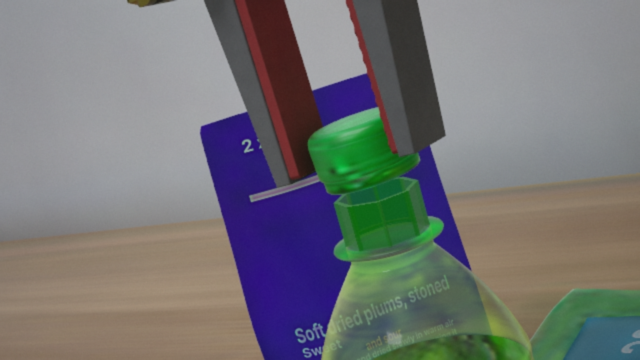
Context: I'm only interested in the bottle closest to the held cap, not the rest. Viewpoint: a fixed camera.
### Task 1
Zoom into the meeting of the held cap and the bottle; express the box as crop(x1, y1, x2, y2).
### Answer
crop(260, 100, 420, 260)
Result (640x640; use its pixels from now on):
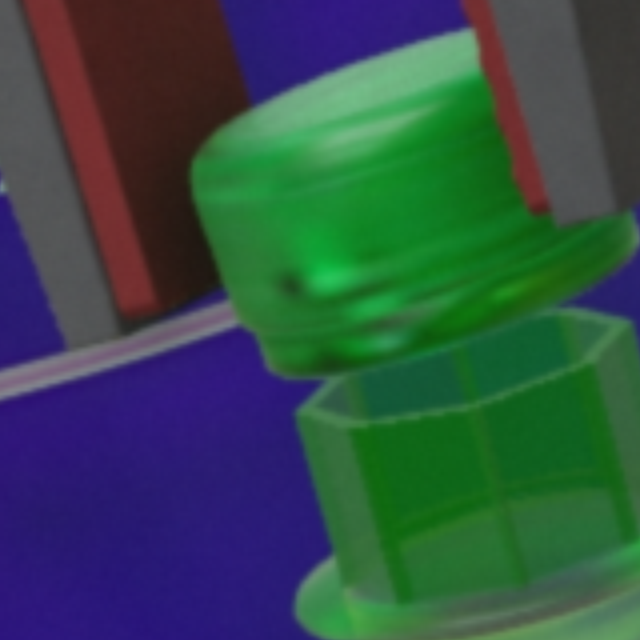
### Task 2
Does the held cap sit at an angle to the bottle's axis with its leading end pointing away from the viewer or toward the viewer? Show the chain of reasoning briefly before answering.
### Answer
If it were straight, the held cap would be seen about 77° from end-on
It's seen about 79° from end-on
Its tail end leans 79 - 77 = 2° away from the viewer, so its leading end points toward the viewer
Answer: Toward
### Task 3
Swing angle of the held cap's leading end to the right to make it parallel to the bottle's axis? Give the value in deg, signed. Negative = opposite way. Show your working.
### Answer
Leading end at (455, 306)
10 mm back along its center line: (409, 175)
If it were straight, that would be at (418, 172)
The difference has a component of 10.0 px to the left
At about 14.18 px/mm, that's 10.0 / 14.18 = 0.7 mm
Its tail end leans asin(0.7 / 10) = 4° that way, so its leading end points to the right
Answer: -4
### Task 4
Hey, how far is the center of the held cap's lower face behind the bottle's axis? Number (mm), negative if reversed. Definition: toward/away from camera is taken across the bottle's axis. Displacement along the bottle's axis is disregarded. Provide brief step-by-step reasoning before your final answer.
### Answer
Leading end at (455, 306), bottle at (462, 366)
Gap along the axis ≈ 3.5 mm
Pushed straight on, it lands at (467, 352)
Its miss has a component of 11.9 px away from the viewer
Scale that way ≈ 3.39 px/mm
Offset = 11.9 / 3.39 = 3.5 mm
Answer: +3.5
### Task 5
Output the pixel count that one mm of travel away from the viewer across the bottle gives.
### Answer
3.4
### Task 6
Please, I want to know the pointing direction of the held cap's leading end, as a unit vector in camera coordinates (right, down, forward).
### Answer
[0.33, 0.92, 0.18]
